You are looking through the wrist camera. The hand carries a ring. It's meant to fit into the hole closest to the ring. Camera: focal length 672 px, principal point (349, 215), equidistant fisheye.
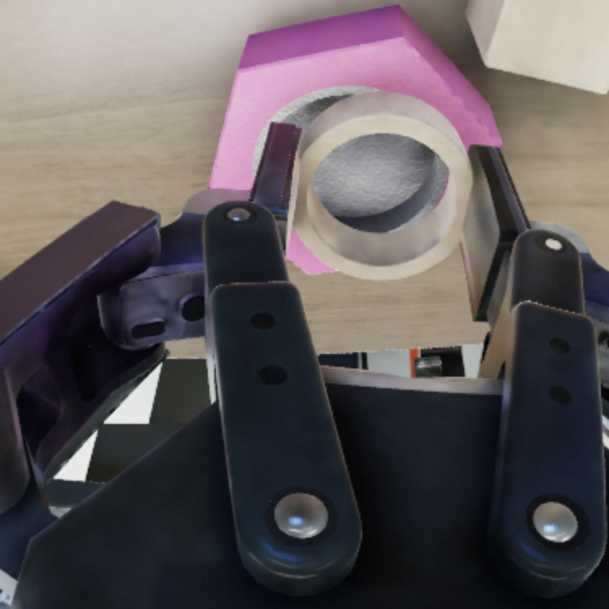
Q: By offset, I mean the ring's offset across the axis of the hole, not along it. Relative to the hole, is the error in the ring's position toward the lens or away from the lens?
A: Toward the lens

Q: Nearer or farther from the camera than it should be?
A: nearer

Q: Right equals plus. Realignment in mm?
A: -7.2 mm

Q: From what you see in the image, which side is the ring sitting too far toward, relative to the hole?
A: The right

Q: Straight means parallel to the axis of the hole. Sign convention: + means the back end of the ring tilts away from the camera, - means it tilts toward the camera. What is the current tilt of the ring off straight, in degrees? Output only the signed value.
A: -10

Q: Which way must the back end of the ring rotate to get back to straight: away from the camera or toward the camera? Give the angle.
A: Away from the camera, 10°
